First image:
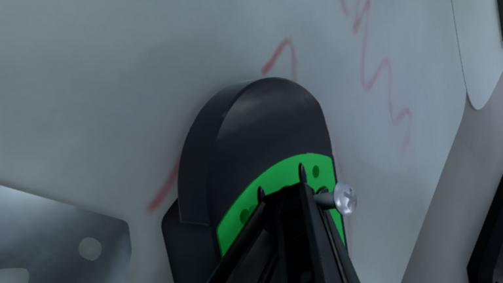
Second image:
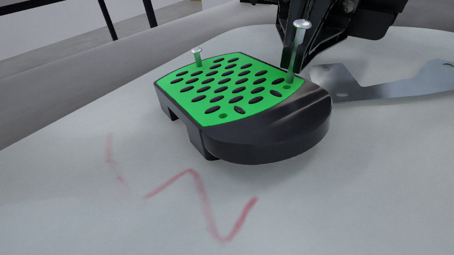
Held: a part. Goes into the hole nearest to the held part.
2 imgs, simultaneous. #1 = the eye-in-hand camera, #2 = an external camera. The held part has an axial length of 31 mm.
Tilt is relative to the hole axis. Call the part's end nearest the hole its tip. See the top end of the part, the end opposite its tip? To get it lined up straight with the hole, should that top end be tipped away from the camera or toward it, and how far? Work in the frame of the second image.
Away from the camera, 7 degrees.
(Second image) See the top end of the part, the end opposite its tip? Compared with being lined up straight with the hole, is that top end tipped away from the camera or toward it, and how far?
Toward the camera, 7 degrees.
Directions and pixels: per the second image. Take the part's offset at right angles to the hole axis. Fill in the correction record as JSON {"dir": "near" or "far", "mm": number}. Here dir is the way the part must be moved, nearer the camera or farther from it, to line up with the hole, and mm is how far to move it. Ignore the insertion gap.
{"dir": "far", "mm": 1.1}
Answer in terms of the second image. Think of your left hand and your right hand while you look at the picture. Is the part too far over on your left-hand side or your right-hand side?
It's too far over on the right-hand side.
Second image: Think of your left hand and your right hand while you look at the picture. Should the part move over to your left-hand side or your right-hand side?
It should move over to the left-hand side.
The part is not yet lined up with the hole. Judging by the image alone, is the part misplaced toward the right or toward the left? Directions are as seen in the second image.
Toward the right
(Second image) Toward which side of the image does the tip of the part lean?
Left
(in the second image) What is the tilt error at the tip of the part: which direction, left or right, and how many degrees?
Left, 11°
